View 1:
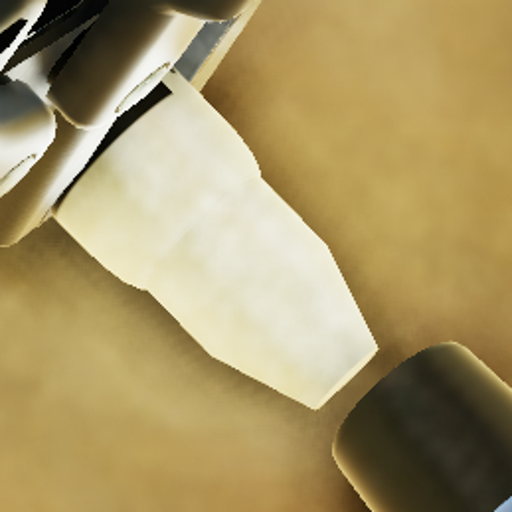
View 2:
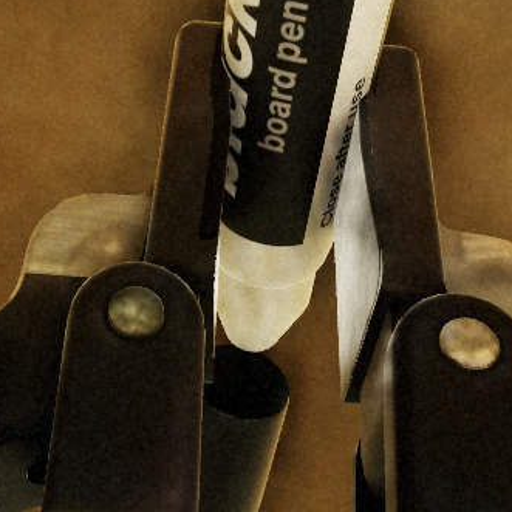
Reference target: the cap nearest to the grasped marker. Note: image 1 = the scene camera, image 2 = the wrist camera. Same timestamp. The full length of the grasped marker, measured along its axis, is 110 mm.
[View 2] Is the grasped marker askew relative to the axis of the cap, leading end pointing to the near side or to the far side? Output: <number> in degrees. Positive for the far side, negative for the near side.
13.6

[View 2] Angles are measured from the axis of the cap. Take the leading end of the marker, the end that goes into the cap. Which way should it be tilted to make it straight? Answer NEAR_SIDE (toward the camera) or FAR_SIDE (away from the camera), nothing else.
NEAR_SIDE

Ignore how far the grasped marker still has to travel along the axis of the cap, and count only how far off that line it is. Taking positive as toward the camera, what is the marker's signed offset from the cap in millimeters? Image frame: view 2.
-4.5 mm

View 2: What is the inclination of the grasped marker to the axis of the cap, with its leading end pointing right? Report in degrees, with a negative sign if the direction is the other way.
6.1

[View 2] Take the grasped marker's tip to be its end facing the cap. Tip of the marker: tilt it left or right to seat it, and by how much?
Left by 6.1°

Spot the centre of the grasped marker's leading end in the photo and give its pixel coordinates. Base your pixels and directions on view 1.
(346,378)

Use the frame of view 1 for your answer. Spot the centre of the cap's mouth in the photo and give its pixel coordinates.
(399,403)

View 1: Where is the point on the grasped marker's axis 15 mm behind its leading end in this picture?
(230,260)

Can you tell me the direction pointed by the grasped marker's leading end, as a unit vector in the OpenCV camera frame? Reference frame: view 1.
[0.70, 0.71, -0.04]

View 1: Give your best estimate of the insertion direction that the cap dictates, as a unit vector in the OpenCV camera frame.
[0.64, 0.71, -0.29]

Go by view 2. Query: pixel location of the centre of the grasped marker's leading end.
(252,328)

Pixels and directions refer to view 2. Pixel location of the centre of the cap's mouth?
(239,382)

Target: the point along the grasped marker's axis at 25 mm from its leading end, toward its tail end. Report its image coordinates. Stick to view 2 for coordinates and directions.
(272,214)

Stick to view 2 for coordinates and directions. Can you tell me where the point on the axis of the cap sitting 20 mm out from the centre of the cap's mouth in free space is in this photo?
(277,279)

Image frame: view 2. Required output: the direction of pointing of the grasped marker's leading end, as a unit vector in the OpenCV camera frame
[-0.08, 0.72, 0.68]

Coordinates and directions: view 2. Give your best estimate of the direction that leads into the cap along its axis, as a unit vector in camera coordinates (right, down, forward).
[-0.25, 0.82, 0.51]

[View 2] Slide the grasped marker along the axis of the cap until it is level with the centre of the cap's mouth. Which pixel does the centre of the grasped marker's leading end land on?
(241,360)

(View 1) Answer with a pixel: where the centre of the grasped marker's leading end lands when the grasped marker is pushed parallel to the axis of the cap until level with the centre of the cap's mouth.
(392,429)

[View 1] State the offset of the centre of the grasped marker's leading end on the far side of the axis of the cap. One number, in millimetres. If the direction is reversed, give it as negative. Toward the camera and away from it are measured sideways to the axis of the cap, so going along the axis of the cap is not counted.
4.1
